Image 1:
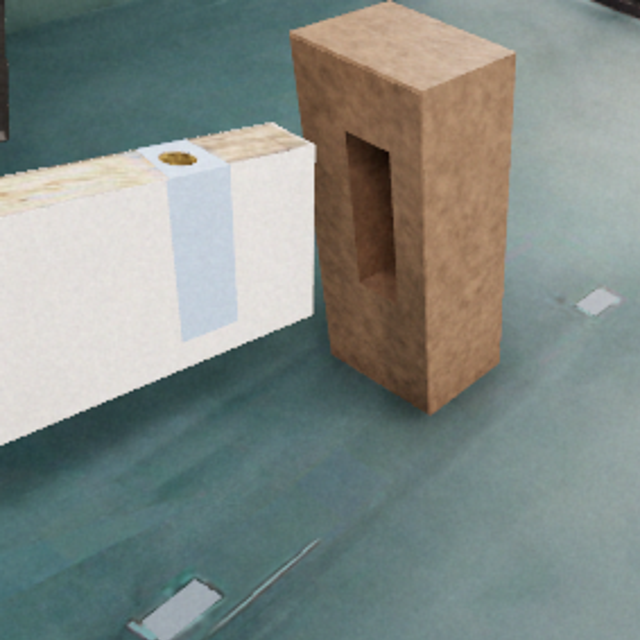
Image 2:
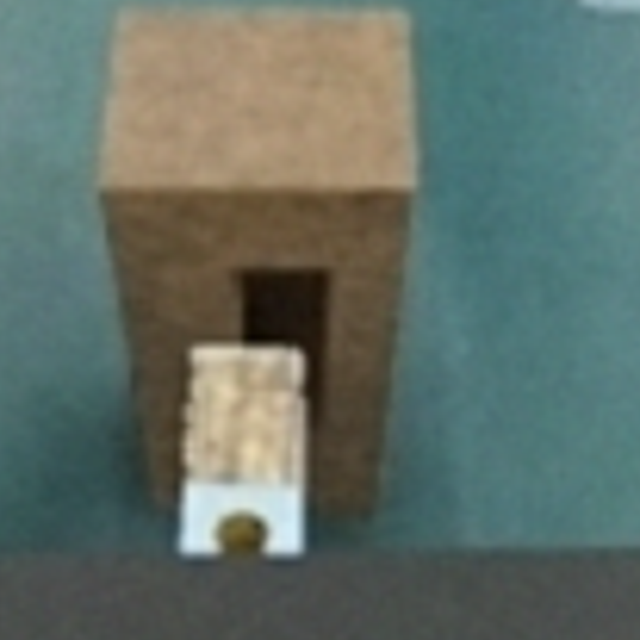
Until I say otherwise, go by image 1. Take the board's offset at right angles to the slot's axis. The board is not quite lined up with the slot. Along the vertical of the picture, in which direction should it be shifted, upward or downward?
Downward

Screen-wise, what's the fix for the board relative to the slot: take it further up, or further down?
Take it further down on the screen.

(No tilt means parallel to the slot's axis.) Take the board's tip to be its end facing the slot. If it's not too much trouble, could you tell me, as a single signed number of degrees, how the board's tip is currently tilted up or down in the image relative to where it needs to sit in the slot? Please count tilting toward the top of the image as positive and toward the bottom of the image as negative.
-7°

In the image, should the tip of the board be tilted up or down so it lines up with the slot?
up

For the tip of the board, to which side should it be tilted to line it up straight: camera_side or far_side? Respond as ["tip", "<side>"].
["tip", "camera_side"]
